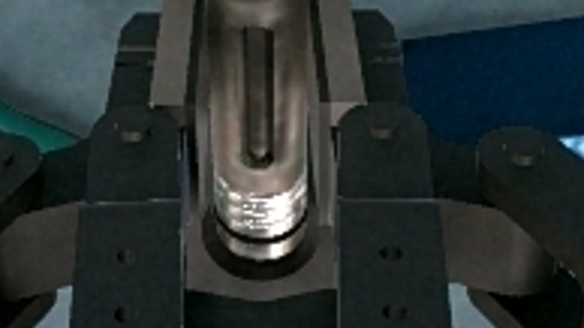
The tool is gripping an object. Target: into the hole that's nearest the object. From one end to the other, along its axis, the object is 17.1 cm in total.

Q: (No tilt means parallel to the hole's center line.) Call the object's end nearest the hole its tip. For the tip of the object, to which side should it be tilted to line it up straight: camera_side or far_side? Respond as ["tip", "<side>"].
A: ["tip", "far_side"]
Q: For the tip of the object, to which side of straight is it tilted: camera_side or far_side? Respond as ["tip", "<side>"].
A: ["tip", "camera_side"]
